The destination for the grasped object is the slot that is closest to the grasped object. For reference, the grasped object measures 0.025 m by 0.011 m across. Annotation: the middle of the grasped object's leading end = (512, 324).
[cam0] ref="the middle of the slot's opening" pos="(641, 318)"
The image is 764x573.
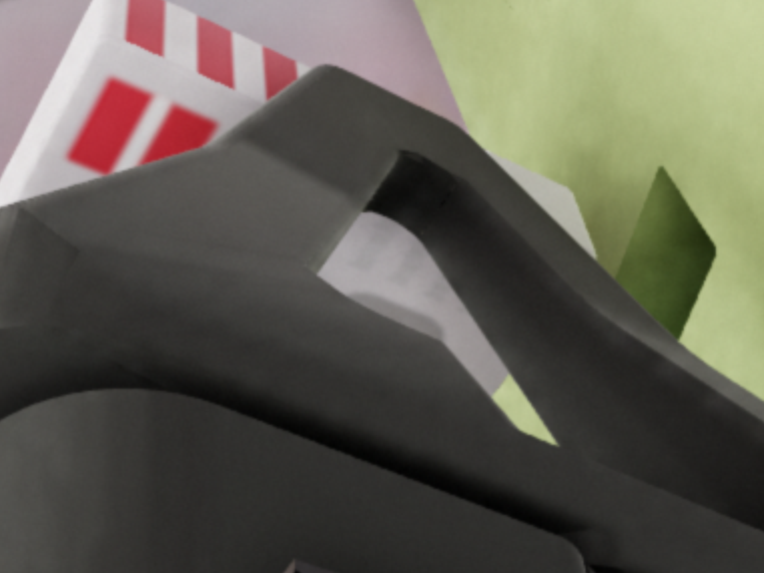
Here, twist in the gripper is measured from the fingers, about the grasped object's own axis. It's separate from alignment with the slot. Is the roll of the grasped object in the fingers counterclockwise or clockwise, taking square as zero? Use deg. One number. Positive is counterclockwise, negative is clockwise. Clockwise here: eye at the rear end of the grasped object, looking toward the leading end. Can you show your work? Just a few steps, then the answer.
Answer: Across its leading end, its midline runs from (441, 418) to (588, 222)
Square in the fingers, that would run from (441, 416) to (589, 223)
So it's rolled about 1° counterclockwise
Final answer: +1
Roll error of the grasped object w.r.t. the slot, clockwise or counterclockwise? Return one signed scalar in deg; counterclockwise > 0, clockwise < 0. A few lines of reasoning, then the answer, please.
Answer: Across its leading end, its midline runs from (441, 418) to (588, 222)
Matched to the slot, that would run from (441, 415) to (589, 225)
So it's rolled about 2° counterclockwise
Final answer: +2
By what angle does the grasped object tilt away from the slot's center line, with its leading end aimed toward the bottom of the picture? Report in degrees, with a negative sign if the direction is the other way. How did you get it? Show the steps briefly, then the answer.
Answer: Leading end at (512, 324)
30 mm back along its center line: (217, 201)
If it were straight, that would be at (188, 326)
The difference has a component of 124.2 px toward the top of the picture
At about 11.81 px/mm, that's 124.2 / 11.81 = 10.5 mm
Its rear end leans asin(10.5 / 30) = 20° that way, so its leading end points toward the bottom of the picture
Final answer: +20
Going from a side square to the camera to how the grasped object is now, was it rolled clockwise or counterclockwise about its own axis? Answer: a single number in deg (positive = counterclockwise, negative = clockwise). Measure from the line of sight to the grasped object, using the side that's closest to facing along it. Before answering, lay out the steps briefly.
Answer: Across its leading end, its midline runs from (441, 418) to (588, 222)
Square to the camera, that would run from (459, 450) to (564, 198)
So it's rolled about 30° clockwise
Final answer: -30
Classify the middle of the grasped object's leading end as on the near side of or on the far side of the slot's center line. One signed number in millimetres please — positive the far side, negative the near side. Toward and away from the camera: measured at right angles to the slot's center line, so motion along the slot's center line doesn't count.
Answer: -0.6
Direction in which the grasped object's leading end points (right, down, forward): [0.85, 0.36, 0.38]
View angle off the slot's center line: 61°
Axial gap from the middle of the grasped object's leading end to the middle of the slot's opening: 13.7 mm
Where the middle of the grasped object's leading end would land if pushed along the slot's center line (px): (644, 323)
